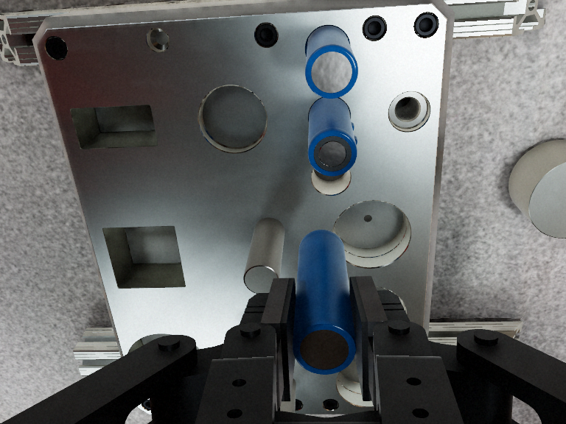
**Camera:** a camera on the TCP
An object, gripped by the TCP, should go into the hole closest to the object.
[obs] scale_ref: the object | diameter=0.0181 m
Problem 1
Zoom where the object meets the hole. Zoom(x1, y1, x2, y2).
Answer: zoom(200, 100, 480, 380)
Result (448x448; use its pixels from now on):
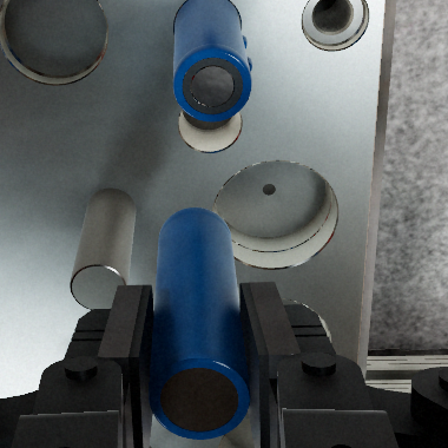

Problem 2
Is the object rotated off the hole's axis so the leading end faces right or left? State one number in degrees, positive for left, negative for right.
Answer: -0.1

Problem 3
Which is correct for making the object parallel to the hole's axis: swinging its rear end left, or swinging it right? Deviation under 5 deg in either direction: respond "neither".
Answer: neither

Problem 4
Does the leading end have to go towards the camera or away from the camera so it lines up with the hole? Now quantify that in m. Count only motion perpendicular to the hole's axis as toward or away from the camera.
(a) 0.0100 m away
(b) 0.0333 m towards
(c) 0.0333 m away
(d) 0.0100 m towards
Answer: d

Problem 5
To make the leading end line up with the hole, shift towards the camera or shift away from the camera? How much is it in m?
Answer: Towards, 0.0100 m

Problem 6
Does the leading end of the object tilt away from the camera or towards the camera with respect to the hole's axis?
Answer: Away

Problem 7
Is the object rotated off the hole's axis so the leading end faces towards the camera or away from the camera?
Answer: Away
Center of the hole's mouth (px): (209, 123)
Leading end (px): (194, 238)
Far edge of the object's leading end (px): (197, 270)
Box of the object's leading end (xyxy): [158, 205, 231, 270]
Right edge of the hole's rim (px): (241, 121)
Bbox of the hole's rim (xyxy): [179, 95, 240, 151]
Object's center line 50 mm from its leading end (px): (197, 355)
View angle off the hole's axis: 23.0 deg
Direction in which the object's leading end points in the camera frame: [0.06, -0.38, 0.92]
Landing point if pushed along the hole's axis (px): (191, 155)
